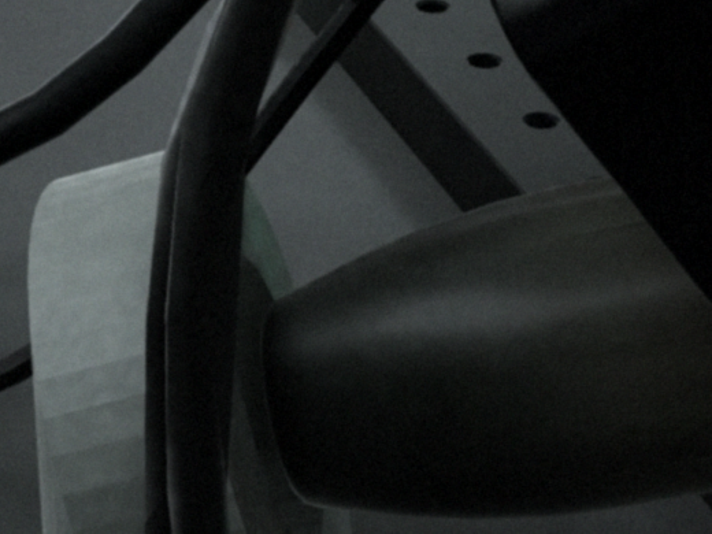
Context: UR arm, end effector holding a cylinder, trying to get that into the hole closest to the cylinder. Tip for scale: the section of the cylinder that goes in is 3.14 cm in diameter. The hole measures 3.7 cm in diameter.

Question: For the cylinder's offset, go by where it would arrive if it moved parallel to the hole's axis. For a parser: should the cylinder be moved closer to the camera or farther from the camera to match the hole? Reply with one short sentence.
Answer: It should be moved farther from the camera.
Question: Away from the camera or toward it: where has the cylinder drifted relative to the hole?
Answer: Toward it
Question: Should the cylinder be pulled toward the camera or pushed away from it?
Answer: pushed
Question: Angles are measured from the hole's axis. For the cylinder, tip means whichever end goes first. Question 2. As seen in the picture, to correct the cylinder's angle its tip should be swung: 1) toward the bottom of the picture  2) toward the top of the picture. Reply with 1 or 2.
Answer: 1
